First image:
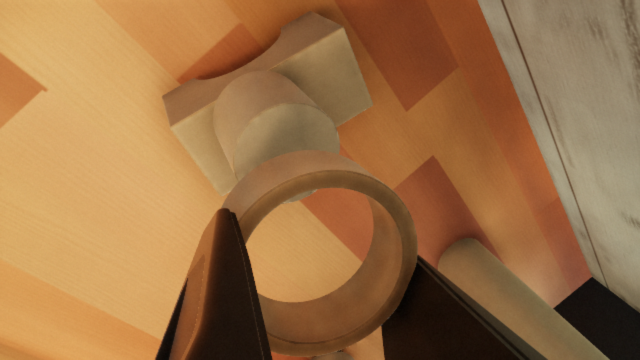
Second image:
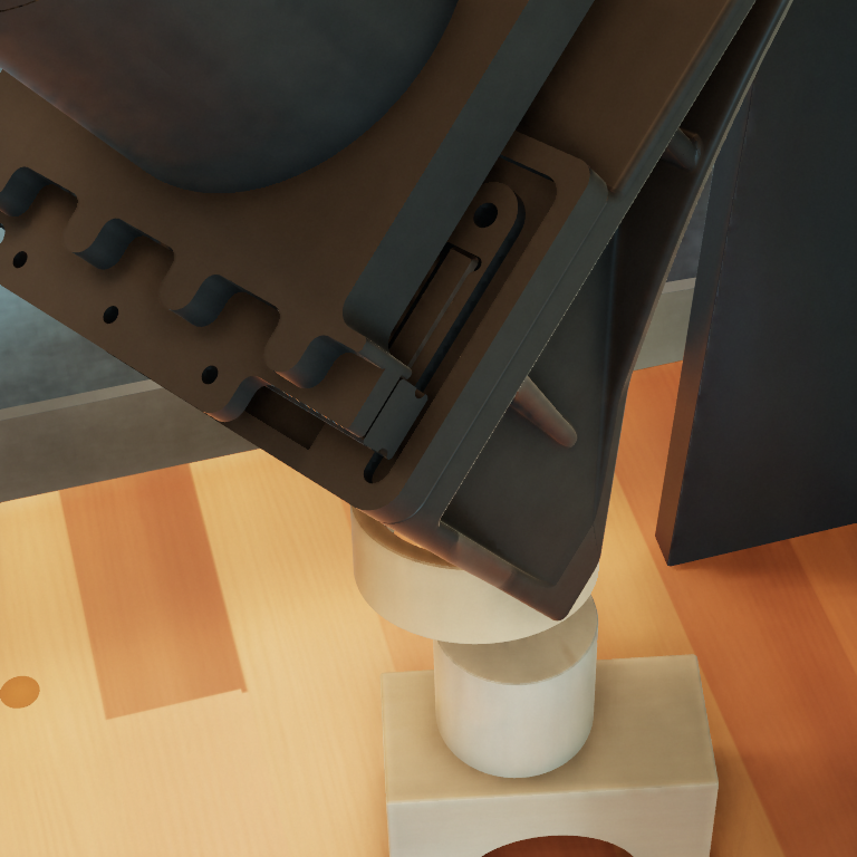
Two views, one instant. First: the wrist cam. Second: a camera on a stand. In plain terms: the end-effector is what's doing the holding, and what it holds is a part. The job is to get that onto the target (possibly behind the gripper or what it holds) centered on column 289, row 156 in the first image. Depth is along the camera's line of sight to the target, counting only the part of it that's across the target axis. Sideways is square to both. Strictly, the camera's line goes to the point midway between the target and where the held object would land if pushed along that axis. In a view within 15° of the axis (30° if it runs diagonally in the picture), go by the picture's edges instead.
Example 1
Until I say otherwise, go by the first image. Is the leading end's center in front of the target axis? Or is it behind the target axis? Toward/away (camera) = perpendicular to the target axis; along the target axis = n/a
Behind
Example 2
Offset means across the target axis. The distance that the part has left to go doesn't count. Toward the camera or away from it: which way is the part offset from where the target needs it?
Away
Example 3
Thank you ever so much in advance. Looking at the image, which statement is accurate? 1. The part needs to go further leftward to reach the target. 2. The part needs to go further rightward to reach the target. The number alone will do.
2
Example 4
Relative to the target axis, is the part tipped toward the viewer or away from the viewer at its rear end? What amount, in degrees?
Toward, 12°
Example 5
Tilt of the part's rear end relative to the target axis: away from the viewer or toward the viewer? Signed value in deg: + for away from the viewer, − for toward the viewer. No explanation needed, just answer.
-12
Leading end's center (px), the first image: (304, 236)
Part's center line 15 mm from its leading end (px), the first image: (324, 269)
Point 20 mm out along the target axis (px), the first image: (316, 195)
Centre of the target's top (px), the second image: (515, 617)
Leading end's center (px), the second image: (476, 565)
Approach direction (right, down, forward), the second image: [0.03, 0.68, 0.73]
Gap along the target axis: 22 mm
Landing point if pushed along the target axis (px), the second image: (477, 648)
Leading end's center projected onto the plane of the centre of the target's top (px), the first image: (276, 188)
